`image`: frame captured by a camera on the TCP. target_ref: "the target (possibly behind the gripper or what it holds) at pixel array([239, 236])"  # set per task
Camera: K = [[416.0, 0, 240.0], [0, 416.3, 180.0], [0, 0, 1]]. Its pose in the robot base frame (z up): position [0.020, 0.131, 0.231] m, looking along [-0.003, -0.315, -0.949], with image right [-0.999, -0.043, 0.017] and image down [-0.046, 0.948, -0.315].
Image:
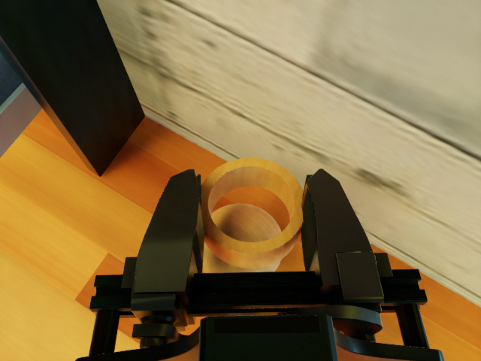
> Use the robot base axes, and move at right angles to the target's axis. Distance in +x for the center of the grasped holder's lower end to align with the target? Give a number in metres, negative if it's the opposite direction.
0.0039
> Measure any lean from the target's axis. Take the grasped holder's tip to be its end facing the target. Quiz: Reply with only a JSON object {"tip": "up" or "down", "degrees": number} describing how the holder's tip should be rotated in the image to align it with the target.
{"tip": "up", "degrees": 13}
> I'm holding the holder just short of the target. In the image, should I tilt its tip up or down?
Up
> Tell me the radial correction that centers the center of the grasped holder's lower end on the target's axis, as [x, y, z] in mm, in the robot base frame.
[3.9, 3.9, 0.0]
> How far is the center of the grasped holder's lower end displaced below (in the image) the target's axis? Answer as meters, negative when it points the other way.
-0.0037
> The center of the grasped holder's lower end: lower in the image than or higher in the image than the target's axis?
Higher
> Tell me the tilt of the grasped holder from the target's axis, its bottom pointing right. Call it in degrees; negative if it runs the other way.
1
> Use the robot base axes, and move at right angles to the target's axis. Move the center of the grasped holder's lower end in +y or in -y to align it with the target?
+y
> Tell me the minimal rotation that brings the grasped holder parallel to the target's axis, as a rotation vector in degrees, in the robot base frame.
[-13, -1, 0]
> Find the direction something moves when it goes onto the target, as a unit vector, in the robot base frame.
[0.00, 0.00, -1.00]
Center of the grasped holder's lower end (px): (250,220)
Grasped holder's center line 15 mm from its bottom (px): (251,202)
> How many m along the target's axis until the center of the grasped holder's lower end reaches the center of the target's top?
Hard to tell when looking along the axis: roughly 0.0010 to 0.0210 m. A look from the side would settle it.
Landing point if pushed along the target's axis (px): (248,228)
